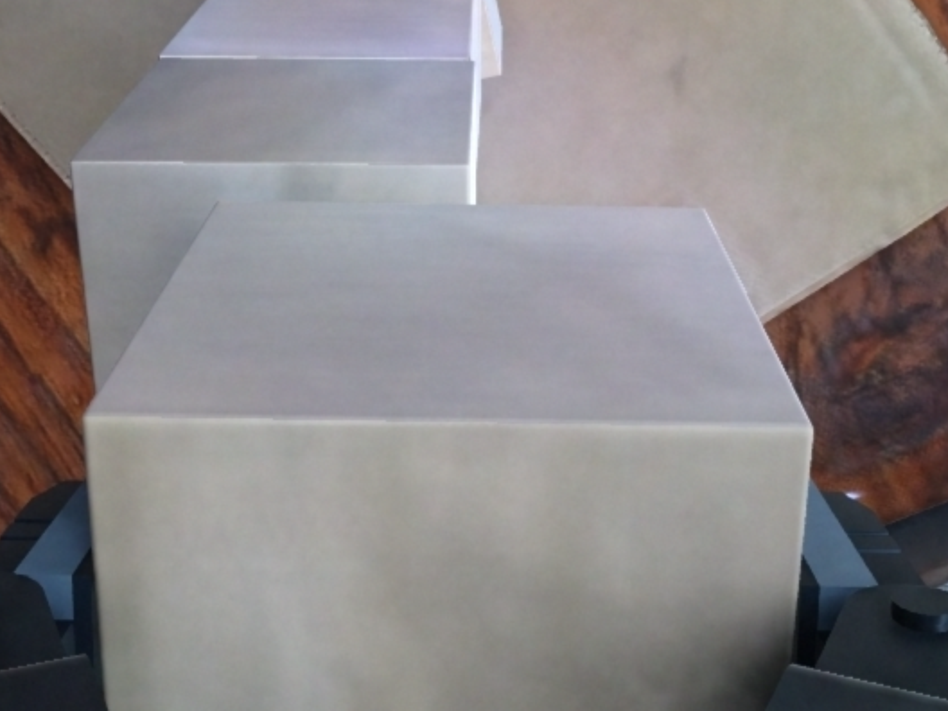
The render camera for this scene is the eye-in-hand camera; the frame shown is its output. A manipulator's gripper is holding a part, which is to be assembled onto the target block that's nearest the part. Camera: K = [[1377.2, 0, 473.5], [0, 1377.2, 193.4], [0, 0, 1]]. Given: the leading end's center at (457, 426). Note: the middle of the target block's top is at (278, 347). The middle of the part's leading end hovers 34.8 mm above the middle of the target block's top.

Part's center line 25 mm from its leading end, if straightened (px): (450, 542)
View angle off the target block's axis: 29 degrees

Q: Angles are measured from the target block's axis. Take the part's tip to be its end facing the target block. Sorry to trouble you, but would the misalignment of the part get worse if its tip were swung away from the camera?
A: Yes

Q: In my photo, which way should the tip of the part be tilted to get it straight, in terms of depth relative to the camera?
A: Toward the camera
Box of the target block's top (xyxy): [65, 159, 472, 518]

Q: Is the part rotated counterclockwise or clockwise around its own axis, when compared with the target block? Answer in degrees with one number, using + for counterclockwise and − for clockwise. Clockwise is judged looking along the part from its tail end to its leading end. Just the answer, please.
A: -1
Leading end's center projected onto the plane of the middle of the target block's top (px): (465, 308)
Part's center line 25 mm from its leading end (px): (453, 531)

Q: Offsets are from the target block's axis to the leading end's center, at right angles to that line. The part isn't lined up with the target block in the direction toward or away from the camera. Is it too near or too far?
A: Too near

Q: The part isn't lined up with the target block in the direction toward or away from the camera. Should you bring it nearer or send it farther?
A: Farther
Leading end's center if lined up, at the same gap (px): (236, 470)
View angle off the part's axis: 27 degrees
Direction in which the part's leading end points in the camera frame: [0.01, -0.30, 0.95]

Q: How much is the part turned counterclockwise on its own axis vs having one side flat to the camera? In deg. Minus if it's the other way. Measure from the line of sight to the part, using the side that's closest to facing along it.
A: 2
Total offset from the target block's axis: 29.7 mm
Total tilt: 4 degrees
